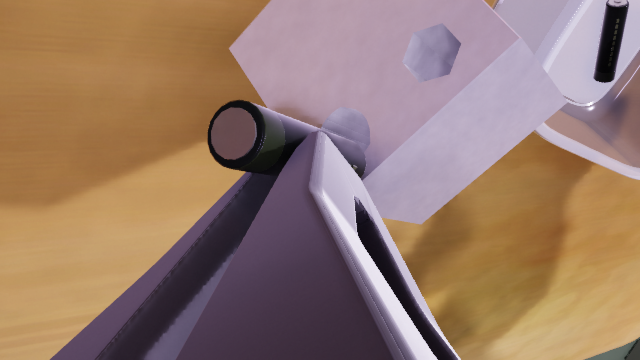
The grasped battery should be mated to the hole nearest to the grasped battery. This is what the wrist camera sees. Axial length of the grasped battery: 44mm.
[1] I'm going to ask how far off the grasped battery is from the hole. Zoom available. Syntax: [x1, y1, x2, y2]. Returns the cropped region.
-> [220, 90, 430, 300]
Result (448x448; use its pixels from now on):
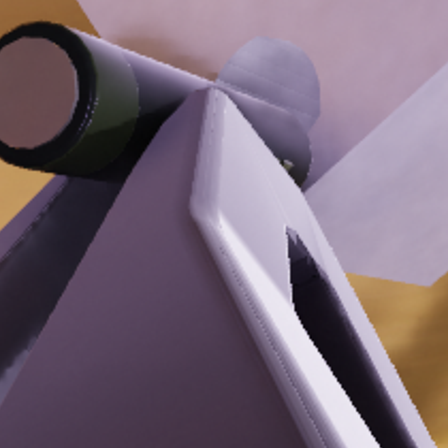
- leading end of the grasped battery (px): (270, 158)
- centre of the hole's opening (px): (264, 98)
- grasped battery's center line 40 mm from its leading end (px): (56, 100)
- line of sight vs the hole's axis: 32 degrees
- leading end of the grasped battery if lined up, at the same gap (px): (257, 95)
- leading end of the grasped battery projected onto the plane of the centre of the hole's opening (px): (277, 161)
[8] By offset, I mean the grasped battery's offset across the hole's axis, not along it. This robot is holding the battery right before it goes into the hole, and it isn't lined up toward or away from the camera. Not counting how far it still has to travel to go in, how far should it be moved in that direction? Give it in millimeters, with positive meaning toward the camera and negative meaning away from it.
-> -4 mm
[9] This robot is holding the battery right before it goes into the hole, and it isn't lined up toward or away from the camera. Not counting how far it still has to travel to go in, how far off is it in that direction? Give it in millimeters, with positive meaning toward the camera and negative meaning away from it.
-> +4 mm
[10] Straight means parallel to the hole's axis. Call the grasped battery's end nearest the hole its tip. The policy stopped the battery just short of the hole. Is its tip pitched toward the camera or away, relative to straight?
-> Its tip is pitched away from the camera.
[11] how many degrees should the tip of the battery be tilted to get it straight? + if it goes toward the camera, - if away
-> +8°
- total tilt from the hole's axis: 8 degrees
